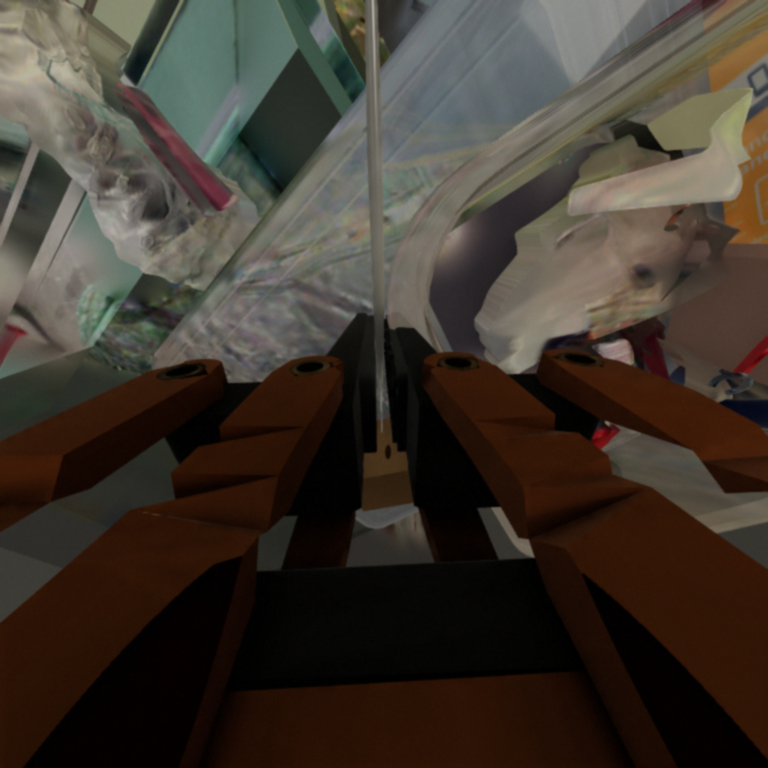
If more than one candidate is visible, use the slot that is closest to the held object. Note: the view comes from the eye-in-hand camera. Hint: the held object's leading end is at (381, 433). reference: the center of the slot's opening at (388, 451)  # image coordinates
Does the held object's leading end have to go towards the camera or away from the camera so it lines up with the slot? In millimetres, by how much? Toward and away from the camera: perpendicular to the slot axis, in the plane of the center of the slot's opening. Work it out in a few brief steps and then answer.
Leading end at (381, 433), slot at (388, 451)
Gap along the axis ≈ 15.2 mm
Pushed straight in, it lands at (387, 448)
Its miss has a component of 3.4 px away from the camera
Scale that way ≈ 1.46 px/mm
Offset = 3.4 / 1.46 = 2.3 mm
Answer: 2.3 mm towards
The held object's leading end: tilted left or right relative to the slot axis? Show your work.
Leading end at (381, 433)
50 mm back along its center line: (380, 352)
If it were straight, that would be at (355, 363)
The difference has a component of 27.9 px right
At about 2.35 px/mm, that's 27.9 / 2.35 = 11.9 mm
Its back end leans asin(11.9 / 50) = 14° that way, so its leading end points left
Answer: left
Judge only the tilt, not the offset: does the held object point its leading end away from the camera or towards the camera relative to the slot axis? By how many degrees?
4° towards
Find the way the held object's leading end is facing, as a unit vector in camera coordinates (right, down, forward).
[0.01, 0.82, 0.57]
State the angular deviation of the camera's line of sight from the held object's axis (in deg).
44
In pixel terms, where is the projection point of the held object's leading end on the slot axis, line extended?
(382, 437)
